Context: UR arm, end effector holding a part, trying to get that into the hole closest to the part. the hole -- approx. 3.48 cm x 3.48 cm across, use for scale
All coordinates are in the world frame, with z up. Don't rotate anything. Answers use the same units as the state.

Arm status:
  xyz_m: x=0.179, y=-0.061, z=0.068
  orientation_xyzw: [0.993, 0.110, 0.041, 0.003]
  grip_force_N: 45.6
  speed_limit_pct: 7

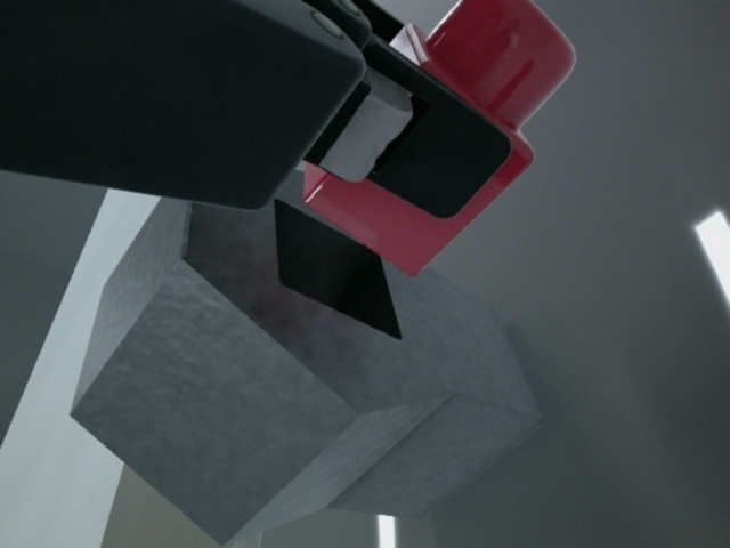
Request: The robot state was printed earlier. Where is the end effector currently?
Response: x=0.179, y=-0.061, z=0.068

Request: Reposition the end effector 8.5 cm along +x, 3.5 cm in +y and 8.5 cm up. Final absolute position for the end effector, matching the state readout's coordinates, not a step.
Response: x=0.264, y=-0.026, z=0.153
